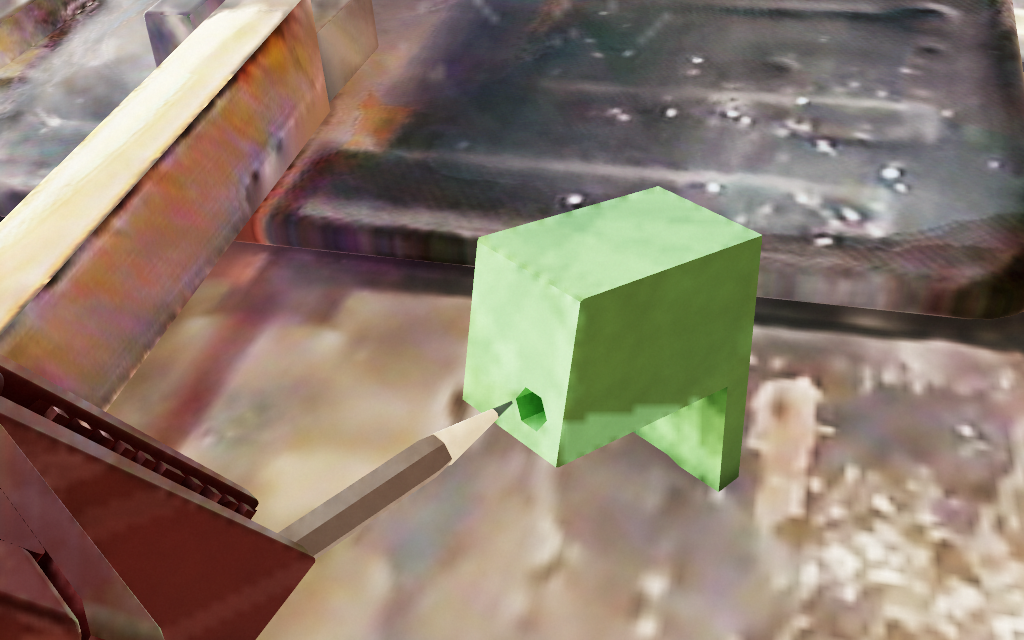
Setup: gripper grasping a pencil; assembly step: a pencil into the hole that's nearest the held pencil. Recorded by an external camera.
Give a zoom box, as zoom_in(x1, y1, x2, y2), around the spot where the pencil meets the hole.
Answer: zoom_in(360, 250, 580, 470)
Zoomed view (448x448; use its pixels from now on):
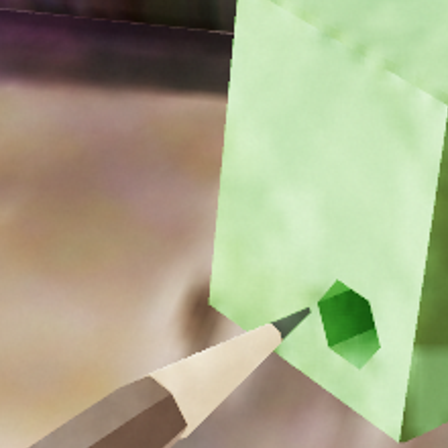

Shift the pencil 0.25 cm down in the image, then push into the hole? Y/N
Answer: No. Tilt the pencil's back end 10° up in the image and 11° closer to the camera, pivoting on its leading end. Then make that move, and push it straight in.

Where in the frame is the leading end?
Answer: [309, 310]

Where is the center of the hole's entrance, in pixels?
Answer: [348, 324]

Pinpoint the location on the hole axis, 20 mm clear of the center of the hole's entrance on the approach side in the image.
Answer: [170, 400]

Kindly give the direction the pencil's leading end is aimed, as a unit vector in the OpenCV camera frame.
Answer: [0.75, -0.47, 0.46]

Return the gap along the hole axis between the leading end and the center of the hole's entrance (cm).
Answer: 0.33 cm

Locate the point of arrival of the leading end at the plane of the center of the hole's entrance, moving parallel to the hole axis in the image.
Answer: [337, 298]

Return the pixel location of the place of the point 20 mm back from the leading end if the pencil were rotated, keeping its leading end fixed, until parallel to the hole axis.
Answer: [126, 385]
